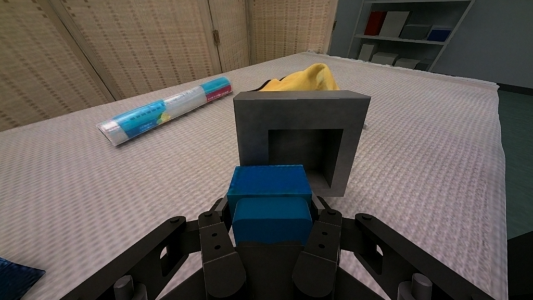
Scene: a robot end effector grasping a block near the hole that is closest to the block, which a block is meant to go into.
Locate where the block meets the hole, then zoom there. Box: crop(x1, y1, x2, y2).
crop(140, 60, 380, 300)
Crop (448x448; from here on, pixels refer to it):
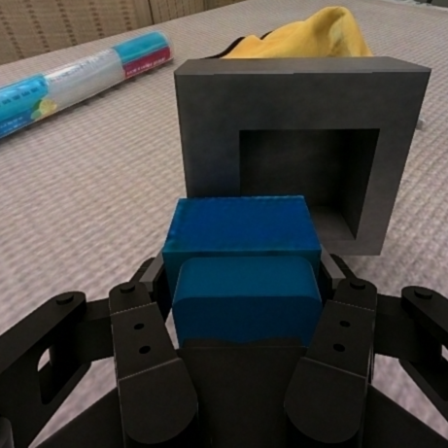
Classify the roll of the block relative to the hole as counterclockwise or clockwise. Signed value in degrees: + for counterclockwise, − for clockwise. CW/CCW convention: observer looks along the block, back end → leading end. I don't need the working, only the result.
+1
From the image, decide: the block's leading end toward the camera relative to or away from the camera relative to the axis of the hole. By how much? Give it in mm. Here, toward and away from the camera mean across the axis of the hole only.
away, 26.9 mm
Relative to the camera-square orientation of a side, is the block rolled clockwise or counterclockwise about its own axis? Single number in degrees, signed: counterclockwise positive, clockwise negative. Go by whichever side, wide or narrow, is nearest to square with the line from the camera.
+1
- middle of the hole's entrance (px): (302, 190)
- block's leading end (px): (242, 245)
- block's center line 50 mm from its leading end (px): (243, 331)
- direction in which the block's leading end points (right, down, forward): [0.01, -0.47, 0.88]
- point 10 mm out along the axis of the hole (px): (306, 201)
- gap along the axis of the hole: 4.1 mm
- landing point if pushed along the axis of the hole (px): (242, 240)
